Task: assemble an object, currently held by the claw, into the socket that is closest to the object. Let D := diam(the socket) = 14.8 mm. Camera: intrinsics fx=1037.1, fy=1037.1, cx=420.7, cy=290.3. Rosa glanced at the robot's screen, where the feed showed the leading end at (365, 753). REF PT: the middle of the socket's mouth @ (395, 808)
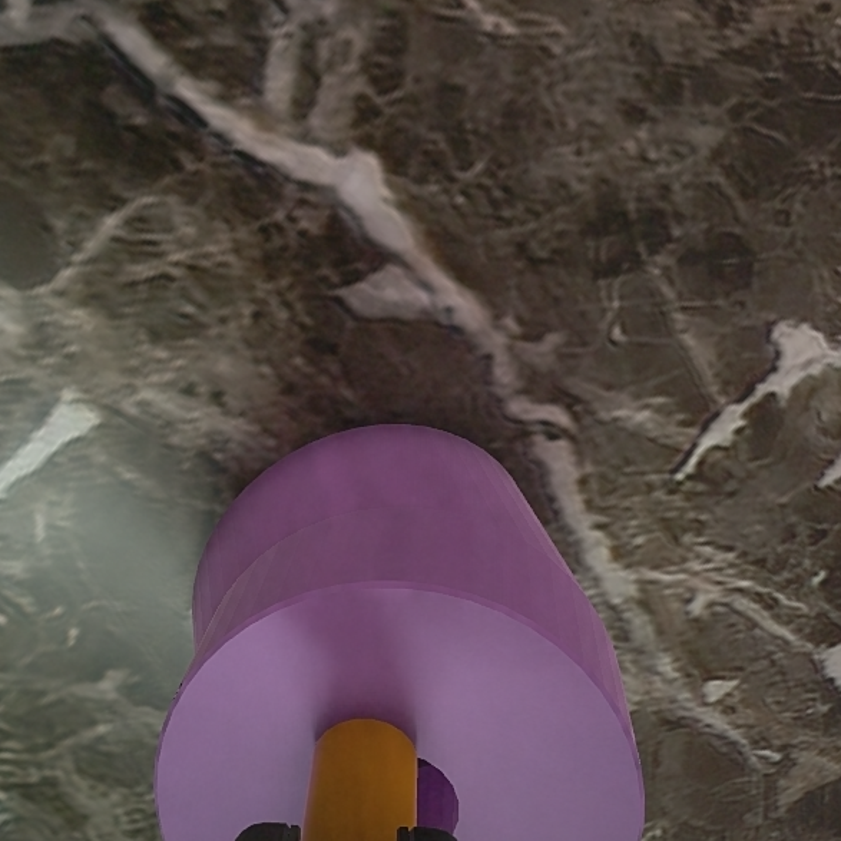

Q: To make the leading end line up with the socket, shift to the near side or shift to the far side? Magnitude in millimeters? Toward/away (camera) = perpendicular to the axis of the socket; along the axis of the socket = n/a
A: 7.2 mm to the far side
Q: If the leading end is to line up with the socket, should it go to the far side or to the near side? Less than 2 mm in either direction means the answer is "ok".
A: far side
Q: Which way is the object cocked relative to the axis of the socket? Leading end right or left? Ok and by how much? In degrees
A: 3° left
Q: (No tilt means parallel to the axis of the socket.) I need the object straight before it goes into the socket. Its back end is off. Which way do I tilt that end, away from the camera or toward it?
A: Toward the camera.
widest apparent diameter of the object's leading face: 104 px
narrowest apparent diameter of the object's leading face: 83 px
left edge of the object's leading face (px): (313, 747)
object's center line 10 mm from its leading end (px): (359, 824)
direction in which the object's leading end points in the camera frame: [0.01, -0.32, 0.95]
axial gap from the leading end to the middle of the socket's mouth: 0.7 mm
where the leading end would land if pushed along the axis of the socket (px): (366, 749)
